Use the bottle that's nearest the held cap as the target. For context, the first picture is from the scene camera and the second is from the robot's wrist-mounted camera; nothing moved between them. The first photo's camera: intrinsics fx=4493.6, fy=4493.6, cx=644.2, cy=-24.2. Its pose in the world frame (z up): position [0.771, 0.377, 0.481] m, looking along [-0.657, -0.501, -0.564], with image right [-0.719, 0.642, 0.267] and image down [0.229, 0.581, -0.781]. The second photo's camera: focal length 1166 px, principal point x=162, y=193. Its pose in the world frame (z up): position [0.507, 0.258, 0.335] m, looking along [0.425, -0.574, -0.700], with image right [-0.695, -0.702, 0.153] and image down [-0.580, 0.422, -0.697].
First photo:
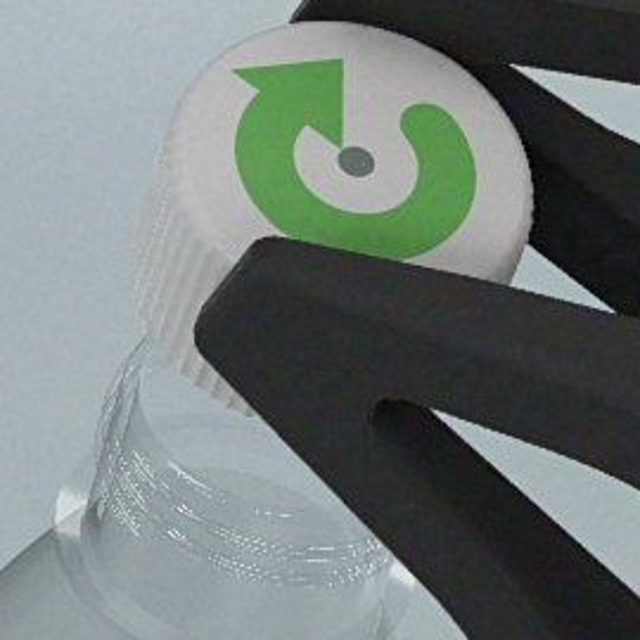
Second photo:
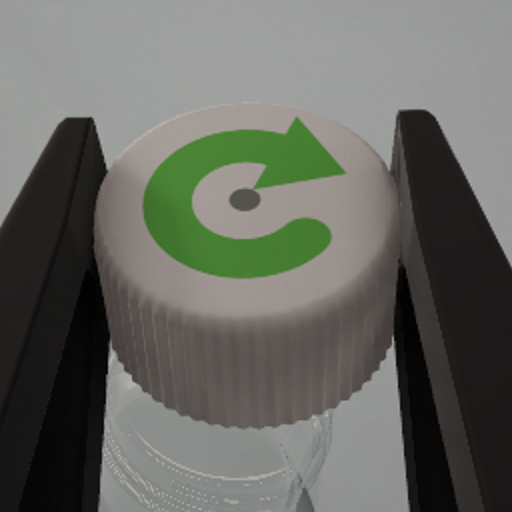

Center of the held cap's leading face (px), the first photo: x=312, y=279
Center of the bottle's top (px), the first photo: x=278, y=407
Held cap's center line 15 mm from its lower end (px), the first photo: x=350, y=175
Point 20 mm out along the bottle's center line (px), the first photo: x=331, y=234
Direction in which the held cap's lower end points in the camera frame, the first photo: [-0.26, 0.62, 0.74]
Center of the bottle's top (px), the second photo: x=220, y=383
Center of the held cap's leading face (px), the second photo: x=250, y=305
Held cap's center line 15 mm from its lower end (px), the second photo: x=245, y=212
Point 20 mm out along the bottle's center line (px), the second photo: x=255, y=273
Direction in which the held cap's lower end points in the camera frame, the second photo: [0.08, 0.69, 0.72]
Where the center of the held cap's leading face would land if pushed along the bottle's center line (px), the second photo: x=225, y=381
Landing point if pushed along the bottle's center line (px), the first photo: x=275, y=401
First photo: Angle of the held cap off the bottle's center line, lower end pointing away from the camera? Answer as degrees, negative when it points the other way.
13
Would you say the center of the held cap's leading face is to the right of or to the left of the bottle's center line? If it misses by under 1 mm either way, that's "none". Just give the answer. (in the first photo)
none
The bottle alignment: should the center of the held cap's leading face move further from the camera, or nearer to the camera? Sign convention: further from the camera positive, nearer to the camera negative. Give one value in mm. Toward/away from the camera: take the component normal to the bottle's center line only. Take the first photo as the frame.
-1
